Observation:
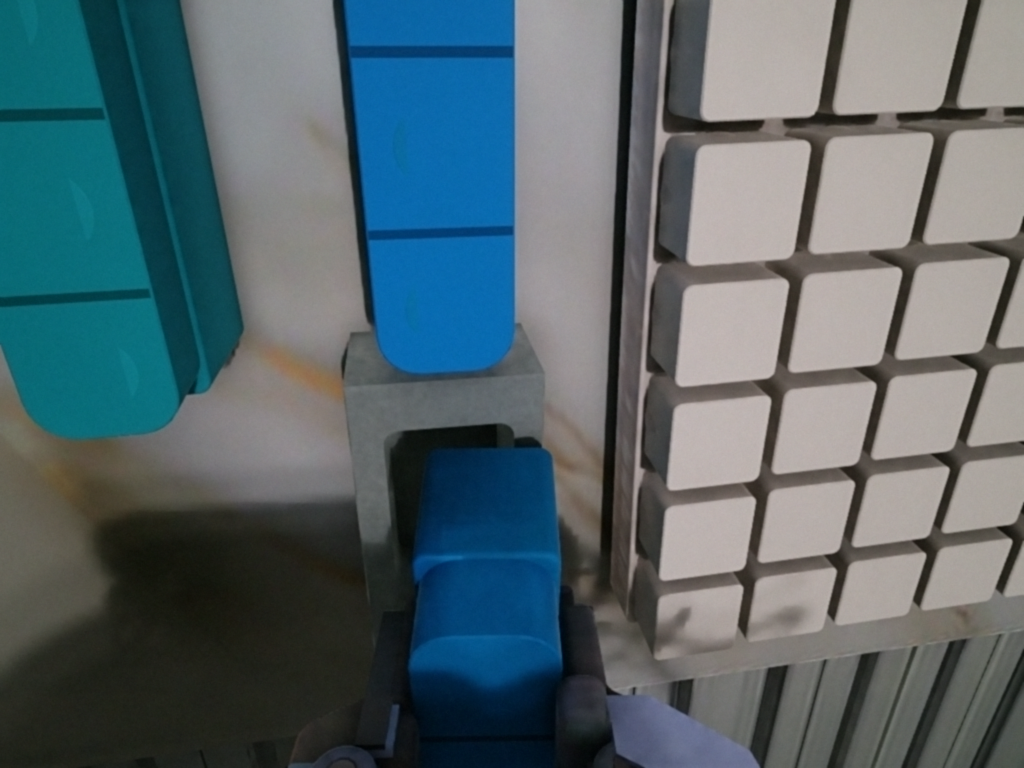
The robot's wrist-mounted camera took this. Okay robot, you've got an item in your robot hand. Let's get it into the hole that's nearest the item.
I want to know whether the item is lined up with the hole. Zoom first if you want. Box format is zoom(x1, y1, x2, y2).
zoom(230, 248, 750, 768)
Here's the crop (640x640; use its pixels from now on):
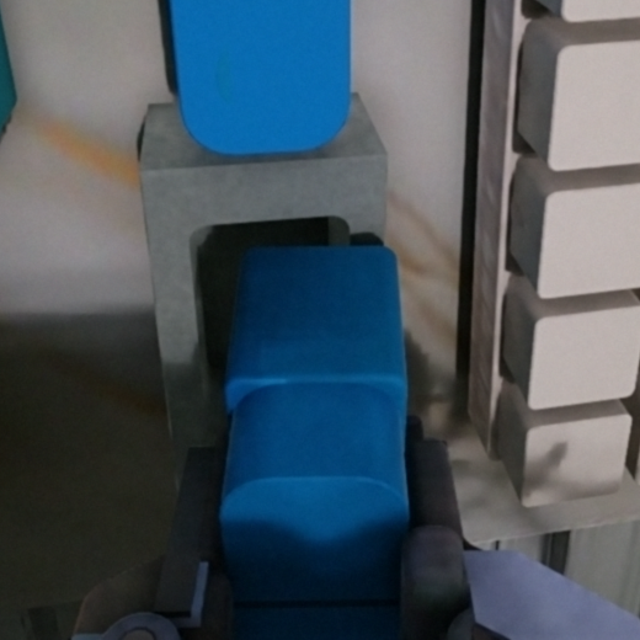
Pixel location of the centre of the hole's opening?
(275, 346)
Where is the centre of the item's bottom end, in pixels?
(321, 362)
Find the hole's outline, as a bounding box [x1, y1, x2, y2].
[187, 214, 349, 462]
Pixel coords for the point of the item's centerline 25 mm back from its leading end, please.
(320, 451)
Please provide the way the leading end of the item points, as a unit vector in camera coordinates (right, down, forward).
[-0.01, -0.50, 0.86]
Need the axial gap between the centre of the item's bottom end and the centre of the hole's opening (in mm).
5
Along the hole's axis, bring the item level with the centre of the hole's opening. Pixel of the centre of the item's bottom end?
(318, 347)
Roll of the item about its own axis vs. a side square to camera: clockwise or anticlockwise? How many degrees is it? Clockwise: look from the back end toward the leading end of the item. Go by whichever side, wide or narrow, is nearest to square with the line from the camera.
1.8 degrees anticlockwise
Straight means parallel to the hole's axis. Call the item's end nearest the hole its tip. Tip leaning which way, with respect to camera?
Toward the camera.
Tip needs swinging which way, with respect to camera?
Away from the camera.
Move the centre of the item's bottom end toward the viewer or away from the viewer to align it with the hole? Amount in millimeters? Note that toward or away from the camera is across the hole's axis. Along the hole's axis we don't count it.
3 mm toward
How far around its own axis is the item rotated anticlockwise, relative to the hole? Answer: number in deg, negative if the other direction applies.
+0.7
